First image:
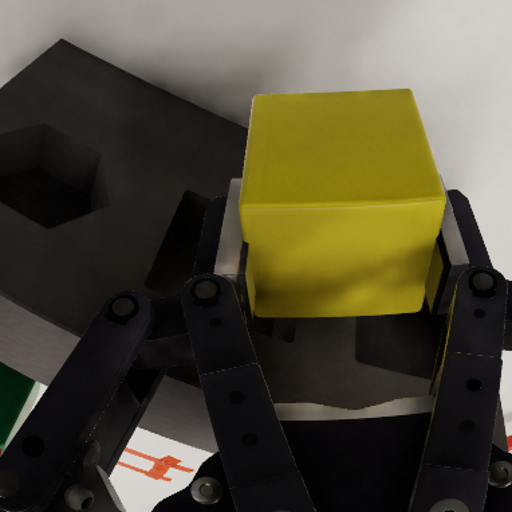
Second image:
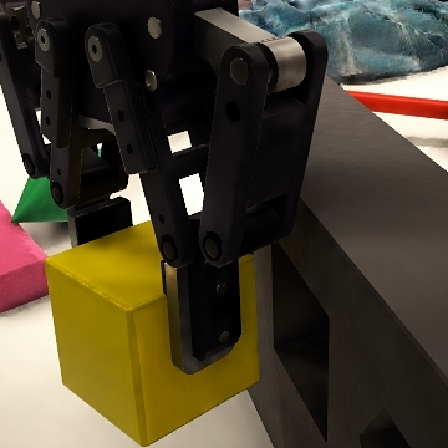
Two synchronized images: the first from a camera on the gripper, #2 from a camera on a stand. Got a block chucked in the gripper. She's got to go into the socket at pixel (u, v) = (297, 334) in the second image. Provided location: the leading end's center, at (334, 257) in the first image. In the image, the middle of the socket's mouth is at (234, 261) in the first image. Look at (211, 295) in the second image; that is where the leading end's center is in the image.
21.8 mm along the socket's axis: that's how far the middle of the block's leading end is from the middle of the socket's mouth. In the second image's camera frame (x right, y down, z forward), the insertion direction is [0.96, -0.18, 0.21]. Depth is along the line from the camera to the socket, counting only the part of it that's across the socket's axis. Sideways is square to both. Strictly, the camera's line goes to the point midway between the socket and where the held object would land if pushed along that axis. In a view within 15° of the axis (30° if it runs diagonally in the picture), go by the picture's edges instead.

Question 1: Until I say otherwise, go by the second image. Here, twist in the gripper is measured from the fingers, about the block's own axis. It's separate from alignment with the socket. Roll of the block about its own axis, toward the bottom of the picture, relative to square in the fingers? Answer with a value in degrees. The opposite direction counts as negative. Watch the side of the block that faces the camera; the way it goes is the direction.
0
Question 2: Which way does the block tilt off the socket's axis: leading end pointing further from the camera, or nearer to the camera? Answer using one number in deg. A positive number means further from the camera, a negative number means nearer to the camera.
23
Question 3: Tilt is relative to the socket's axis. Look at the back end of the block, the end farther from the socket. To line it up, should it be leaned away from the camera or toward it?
Away
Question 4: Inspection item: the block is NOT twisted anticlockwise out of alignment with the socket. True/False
False
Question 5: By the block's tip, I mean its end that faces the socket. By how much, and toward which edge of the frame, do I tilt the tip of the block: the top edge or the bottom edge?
12° toward the bottom edge
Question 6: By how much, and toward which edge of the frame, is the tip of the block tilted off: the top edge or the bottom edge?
12° toward the top edge
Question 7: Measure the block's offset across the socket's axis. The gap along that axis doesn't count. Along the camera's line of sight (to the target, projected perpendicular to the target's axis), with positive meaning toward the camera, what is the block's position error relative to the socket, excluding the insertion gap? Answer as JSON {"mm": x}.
{"mm": -20.1}
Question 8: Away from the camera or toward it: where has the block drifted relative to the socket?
Away from it
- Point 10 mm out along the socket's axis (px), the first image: (244, 244)
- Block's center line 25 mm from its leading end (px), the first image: (336, 205)
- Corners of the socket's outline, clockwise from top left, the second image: (270, 231), (329, 317), (327, 445), (273, 347)
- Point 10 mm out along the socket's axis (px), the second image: (269, 341)
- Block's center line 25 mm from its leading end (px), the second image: (155, 322)
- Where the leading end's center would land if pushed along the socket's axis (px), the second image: (270, 283)
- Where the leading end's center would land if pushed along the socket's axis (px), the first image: (306, 293)
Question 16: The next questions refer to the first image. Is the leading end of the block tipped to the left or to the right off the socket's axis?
Right
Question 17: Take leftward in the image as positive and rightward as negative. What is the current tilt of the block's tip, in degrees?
-22°
